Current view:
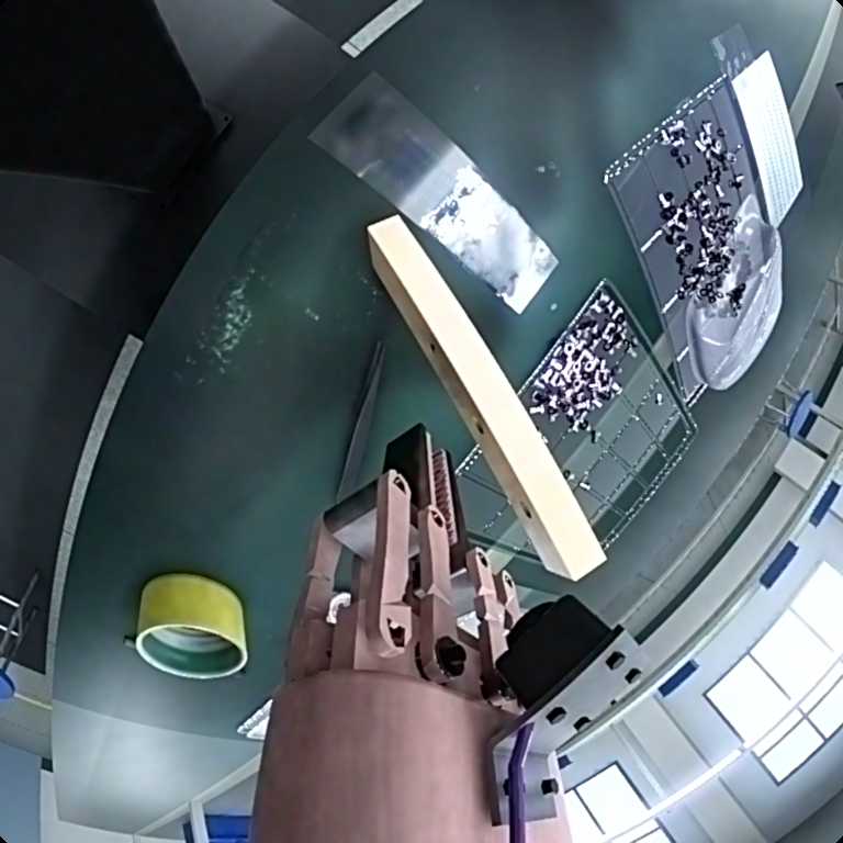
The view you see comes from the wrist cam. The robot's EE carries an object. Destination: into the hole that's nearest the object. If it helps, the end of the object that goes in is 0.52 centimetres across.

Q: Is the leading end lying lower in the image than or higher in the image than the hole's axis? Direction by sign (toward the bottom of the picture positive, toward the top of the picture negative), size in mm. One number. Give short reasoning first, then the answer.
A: Leading end at (431, 451), hole at (478, 425)
Gap along the axis ≈ 23.7 mm
Pushed straight in, it lands at (475, 427)
Its miss has a component of 0.5 px toward the bottom of the picture
Scale that way ≈ 2.16 px/mm
Offset = 0.5 / 2.16 = 0.2 mm
Final answer: 0.2

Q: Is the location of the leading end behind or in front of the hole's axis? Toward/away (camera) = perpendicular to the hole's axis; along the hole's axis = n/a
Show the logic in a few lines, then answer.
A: Leading end at (431, 451), hole at (478, 425)
Gap along the axis ≈ 23.7 mm
Pushed straight in, it lands at (475, 427)
Its miss has a component of 3.5 px away from the viewer
Scale that way ≈ 0.51 px/mm
Offset = 3.5 / 0.51 = 6.9 mm
Final answer: Behind

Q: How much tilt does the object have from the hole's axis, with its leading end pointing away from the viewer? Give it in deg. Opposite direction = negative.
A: -5

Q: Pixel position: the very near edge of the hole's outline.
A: (480, 424)

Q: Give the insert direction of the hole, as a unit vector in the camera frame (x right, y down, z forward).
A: [0.88, -0.46, 0.12]

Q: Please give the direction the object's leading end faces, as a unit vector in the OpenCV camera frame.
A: [0.94, -0.33, 0.03]

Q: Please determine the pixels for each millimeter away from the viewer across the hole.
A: 0.5
